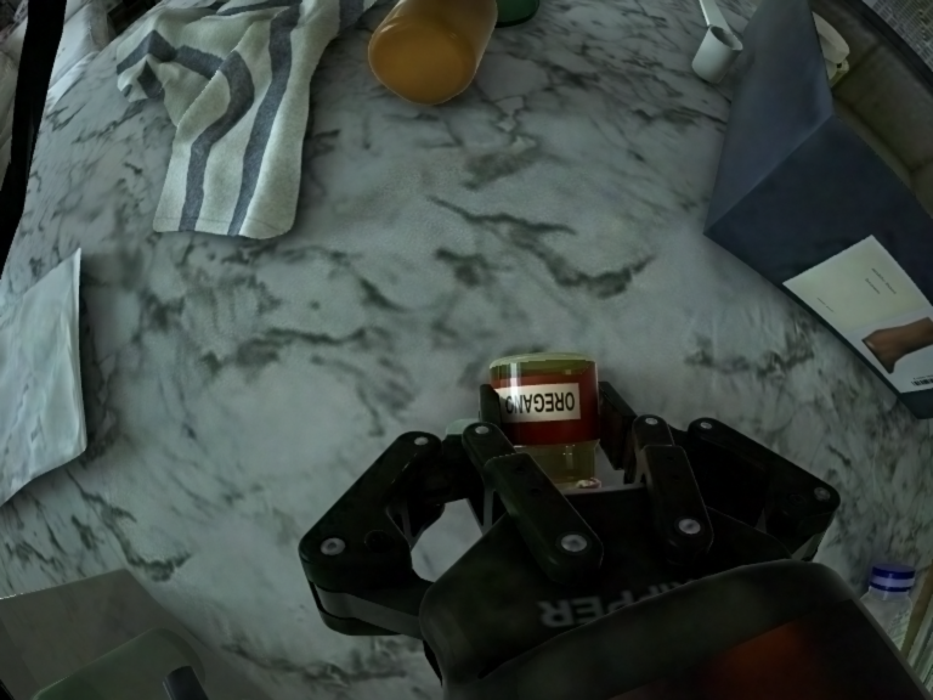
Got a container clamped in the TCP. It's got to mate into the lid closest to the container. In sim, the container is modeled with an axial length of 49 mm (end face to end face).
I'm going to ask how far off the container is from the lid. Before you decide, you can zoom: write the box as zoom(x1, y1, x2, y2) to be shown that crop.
zoom(440, 320, 670, 550)
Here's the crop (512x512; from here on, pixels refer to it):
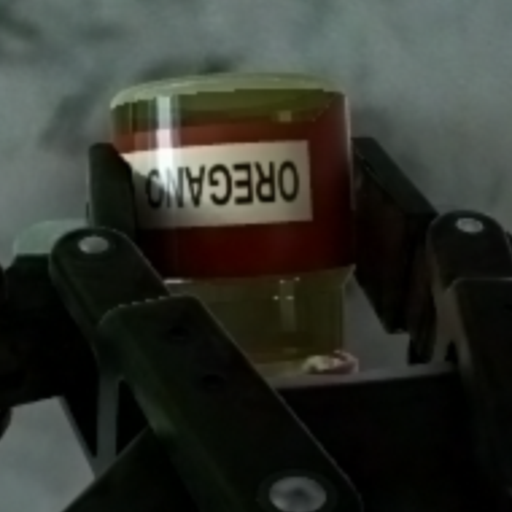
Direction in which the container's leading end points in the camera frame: [0.04, 0.99, -0.16]
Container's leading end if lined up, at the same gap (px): (237, 349)
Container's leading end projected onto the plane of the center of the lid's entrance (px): (238, 361)
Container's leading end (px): (238, 347)
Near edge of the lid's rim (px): (238, 380)
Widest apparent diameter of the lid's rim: 221 px
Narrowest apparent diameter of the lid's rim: 32 px
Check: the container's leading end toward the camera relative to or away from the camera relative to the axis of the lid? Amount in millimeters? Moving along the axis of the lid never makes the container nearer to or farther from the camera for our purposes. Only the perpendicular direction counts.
Can't tell exactly from this view: probably between 10 mm toward and 4 mm away. I'd look again from closer, or from another side.
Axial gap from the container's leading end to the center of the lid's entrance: 3 mm
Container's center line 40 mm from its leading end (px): (228, 133)
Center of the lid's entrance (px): (237, 362)
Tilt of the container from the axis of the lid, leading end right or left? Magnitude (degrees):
Right, 1 degree
